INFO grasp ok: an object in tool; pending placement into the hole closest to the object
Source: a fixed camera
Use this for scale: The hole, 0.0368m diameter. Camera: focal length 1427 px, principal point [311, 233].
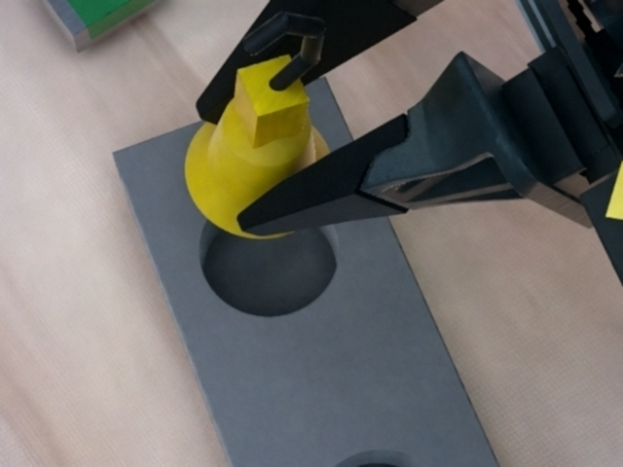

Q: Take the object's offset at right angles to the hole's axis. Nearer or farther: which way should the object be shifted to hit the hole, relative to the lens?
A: Nearer

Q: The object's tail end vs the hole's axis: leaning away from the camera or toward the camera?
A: away

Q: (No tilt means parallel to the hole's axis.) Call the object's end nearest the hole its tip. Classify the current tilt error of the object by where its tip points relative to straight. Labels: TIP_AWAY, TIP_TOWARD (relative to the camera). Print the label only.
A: TIP_TOWARD

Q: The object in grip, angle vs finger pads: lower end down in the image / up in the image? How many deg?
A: up, 0.3°
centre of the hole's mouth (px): [268, 249]
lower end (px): [259, 170]
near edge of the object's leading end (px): [263, 239]
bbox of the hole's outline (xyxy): [199, 184, 338, 316]
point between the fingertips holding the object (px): [231, 166]
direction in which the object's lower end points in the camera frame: [-0.10, 0.38, 0.92]
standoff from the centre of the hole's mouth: 37.8 mm
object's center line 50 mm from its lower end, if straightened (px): [254, 79]
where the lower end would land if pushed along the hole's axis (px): [263, 224]
